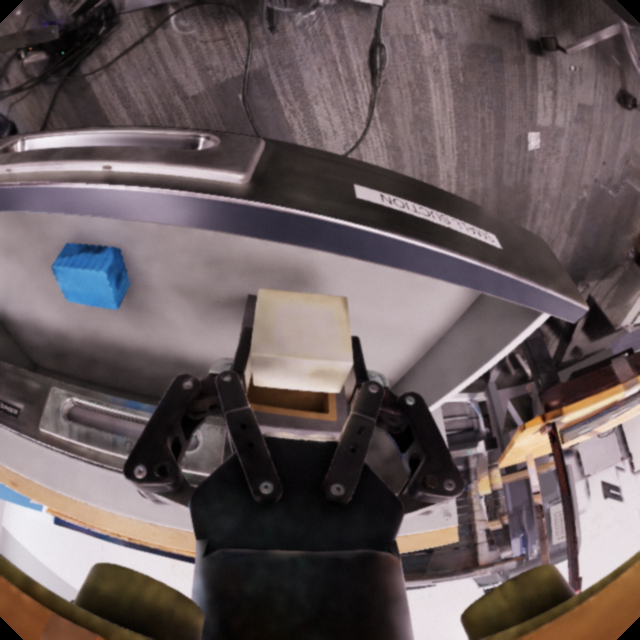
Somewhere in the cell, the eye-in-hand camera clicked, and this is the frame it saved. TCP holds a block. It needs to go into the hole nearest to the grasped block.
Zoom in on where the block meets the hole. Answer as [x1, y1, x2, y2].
[220, 310, 360, 450]
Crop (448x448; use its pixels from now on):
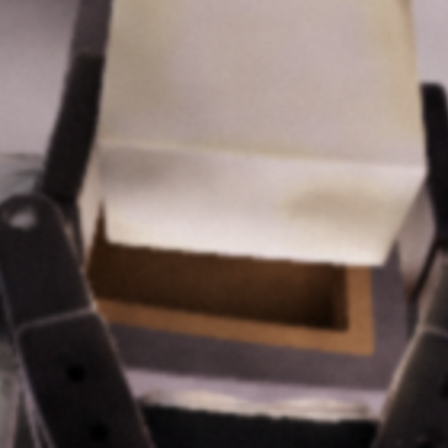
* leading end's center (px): [248, 154]
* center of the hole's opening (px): [222, 215]
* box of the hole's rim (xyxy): [80, 103, 348, 332]
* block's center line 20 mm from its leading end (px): [257, 103]
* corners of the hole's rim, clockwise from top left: [108, 103], [345, 140], [348, 332], [80, 300]
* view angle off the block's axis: 28.7°
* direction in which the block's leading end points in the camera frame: [-0.15, 0.58, 0.80]
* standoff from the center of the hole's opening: 23 mm
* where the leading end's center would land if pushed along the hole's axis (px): [226, 206]
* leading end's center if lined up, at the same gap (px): [243, 164]

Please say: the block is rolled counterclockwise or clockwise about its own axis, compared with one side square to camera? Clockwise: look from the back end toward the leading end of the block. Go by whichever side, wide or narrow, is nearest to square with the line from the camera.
counterclockwise

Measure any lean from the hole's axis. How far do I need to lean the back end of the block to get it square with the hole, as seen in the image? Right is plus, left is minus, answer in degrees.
5.8°

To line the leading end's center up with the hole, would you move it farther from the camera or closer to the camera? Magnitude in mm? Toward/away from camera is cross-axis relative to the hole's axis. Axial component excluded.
3 mm closer

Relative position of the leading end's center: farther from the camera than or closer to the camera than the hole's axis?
farther

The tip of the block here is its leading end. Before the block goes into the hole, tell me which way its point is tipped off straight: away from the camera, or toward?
Away

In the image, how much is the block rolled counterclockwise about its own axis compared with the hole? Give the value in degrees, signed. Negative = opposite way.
0.5

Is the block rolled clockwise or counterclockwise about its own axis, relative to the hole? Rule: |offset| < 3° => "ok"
ok
